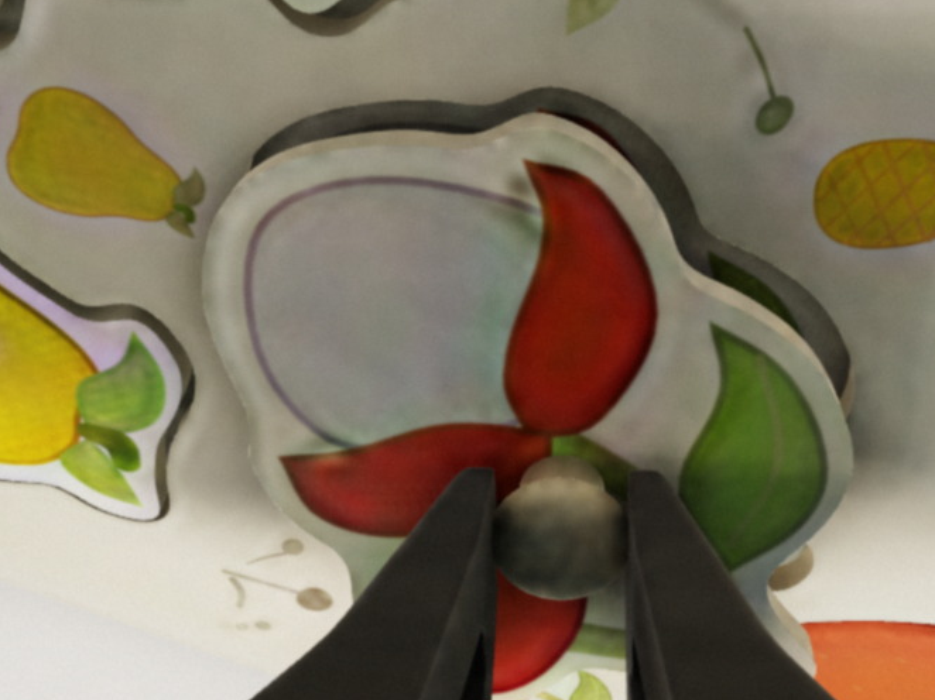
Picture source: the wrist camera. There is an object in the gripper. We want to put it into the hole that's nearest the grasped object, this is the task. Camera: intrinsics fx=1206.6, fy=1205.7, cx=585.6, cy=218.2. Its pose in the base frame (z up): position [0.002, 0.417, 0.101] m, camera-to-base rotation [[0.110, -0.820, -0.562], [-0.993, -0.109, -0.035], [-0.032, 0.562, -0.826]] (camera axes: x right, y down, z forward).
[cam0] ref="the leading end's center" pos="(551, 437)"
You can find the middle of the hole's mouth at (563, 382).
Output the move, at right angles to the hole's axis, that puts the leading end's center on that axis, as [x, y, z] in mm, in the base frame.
[-0.3, -0.8, 0.0]

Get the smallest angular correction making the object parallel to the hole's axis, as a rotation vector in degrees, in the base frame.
[-1, -10, 0]

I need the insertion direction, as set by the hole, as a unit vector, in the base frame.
[0.00, 0.00, -1.00]

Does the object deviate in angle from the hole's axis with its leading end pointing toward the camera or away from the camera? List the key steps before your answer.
If it were straight, the object would be seen about 45° from end-on
It's seen about 35° from end-on
Its back end leans 45 - 35 = 10° toward the camera, so its leading end points away from the camera
Answer: Away

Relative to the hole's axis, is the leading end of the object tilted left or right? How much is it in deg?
1° left

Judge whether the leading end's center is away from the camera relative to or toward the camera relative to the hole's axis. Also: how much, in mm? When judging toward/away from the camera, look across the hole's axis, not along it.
0.3 mm toward

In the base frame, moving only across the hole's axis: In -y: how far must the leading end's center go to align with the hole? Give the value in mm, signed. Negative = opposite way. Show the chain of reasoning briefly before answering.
Move right ≈ 0.8 mm, along [0.04, -1.00, 0.00]
Move away from the camera ≈ 0.3 mm, along [-1.00, -0.04, 0.00]
y: 0.8 × -1.0 + 0.3 × -0.04 = -0.8 mm
Answer: 0.8

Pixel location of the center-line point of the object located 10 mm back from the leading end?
(548, 501)

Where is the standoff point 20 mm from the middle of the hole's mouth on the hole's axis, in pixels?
(553, 530)

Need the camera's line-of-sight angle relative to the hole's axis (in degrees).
42

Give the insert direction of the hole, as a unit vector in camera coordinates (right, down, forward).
[0.03, -0.56, 0.83]

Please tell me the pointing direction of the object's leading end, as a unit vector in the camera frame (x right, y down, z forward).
[0.00, -0.41, 0.91]

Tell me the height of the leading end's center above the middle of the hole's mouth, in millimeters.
8.5

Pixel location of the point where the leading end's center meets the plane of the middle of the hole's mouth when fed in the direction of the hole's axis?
(555, 379)
